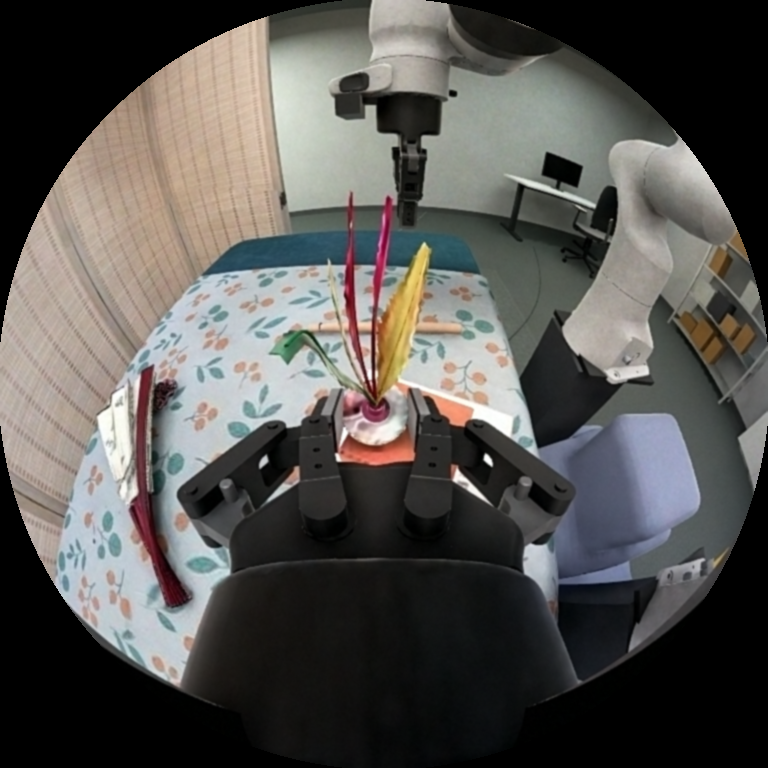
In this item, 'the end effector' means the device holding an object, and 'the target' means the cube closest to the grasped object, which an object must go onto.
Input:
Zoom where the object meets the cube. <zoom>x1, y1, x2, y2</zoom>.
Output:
<zoom>130, 130, 560, 560</zoom>
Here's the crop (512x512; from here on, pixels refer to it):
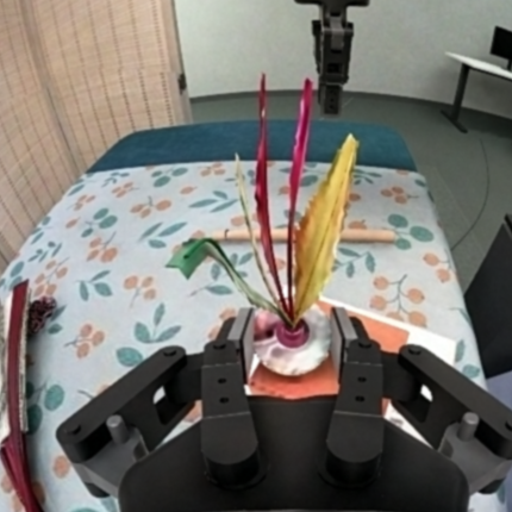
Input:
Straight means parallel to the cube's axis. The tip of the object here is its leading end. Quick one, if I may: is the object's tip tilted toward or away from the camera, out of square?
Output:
Away
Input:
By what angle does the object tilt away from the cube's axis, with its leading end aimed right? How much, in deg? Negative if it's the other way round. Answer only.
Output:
-2
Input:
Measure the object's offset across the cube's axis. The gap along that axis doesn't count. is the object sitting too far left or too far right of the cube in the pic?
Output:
too far left
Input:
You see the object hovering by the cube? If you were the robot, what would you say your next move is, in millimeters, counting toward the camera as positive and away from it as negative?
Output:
+2.5 mm
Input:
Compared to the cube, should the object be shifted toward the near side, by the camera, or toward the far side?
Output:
Toward the near side, 2.5 mm.
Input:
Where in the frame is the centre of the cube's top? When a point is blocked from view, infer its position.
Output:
(334, 356)
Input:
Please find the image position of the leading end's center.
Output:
(294, 340)
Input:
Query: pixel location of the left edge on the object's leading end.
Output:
(257, 337)
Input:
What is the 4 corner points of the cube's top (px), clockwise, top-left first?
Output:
(298, 291), (410, 330), (377, 437), (245, 383)
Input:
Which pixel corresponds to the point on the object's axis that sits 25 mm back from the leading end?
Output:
(294, 321)
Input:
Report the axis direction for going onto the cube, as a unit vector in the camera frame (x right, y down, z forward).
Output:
[0.00, 0.61, 0.79]
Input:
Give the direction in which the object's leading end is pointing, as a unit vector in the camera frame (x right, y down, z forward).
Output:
[-0.02, 0.46, 0.89]
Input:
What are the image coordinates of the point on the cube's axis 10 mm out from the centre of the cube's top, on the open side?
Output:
(335, 347)
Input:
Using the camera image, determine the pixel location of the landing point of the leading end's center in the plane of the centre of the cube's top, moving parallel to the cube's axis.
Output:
(294, 349)
